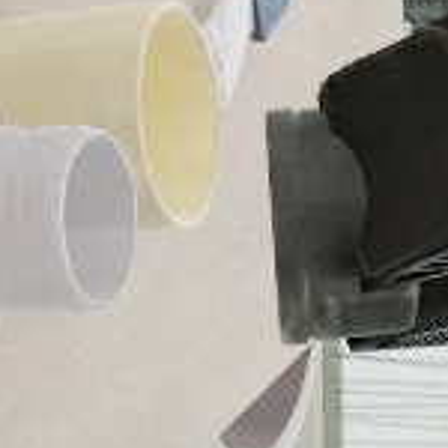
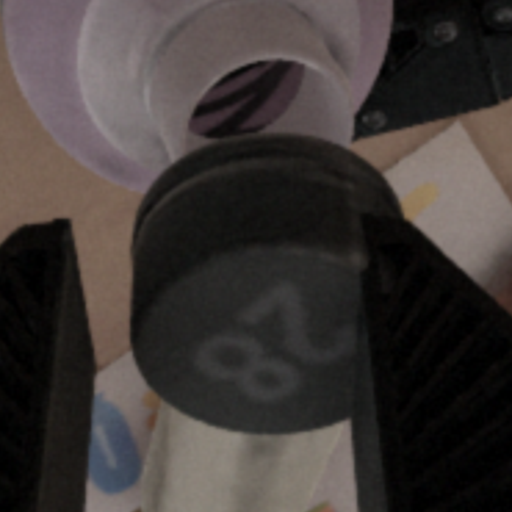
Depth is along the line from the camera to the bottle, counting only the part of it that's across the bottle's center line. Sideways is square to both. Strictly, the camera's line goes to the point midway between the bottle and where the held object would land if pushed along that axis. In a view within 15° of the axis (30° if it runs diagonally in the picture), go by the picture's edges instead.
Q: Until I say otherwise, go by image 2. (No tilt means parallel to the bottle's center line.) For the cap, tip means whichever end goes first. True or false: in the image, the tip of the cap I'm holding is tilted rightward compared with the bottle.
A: True

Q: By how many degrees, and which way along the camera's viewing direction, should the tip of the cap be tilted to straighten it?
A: 3° away from the camera

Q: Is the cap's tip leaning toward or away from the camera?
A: It's leaning toward the camera.

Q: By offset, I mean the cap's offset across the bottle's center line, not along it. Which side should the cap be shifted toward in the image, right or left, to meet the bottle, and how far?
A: Right, 5.5 mm

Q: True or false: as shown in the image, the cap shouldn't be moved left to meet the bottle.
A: True

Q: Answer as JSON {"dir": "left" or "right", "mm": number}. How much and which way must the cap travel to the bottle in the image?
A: {"dir": "right", "mm": 5.5}
